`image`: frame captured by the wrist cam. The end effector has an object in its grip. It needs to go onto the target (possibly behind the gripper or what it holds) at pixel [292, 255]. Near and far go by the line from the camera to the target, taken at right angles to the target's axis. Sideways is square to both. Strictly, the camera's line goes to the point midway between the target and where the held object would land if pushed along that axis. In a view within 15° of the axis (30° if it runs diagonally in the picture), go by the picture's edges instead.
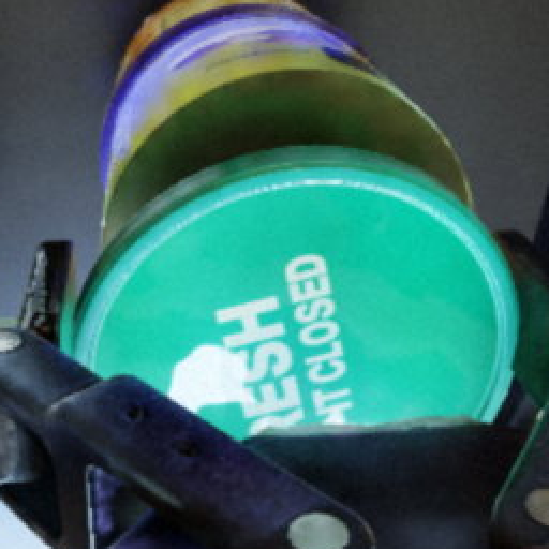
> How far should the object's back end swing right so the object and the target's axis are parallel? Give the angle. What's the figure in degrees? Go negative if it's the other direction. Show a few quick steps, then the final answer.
Leading end at x=297, y=361
10 mm back along its center line: x=306, y=392
If it were straight, that would be at x=305, y=392
The difference has a component of 0.2 px right
At about 5.47 px/mm, that's 0.2 / 5.47 = 0.0 mm
Its back end leans asin(0.0 / 10) = 0° that way
Answer: 0
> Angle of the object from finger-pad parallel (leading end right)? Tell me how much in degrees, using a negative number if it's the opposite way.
0
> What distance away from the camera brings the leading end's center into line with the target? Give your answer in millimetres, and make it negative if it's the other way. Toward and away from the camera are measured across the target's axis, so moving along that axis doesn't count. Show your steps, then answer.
Leading end at x=297, y=361, target at x=292, y=255
Gap along the axis ≈ 27.1 mm
Pushed straight on, it lands at x=277, y=292
Its miss has a component of 30.6 px away from the camera
Scale that way ≈ 3.96 px/mm
Offset = 30.6 / 3.96 = 7.7 mm
Answer: -7.7
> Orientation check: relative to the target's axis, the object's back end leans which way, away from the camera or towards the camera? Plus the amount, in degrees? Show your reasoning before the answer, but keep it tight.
Leading end at x=297, y=361
10 mm back along its center line: x=306, y=392
If it were straight, that would be at x=305, y=392
The difference has a component of 0.3 px away from the camera
At about 4.28 px/mm, that's 0.3 / 4.28 = 0.1 mm
Its back end leans asin(0.1 / 10) = 1° that way, so its leading end points towards the camera
Answer: 1° away
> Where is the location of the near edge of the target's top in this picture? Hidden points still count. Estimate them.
x=234, y=79
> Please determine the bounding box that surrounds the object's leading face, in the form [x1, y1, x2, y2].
[68, 146, 509, 521]
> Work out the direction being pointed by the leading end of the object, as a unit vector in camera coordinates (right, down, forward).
[0.00, -0.43, 0.90]
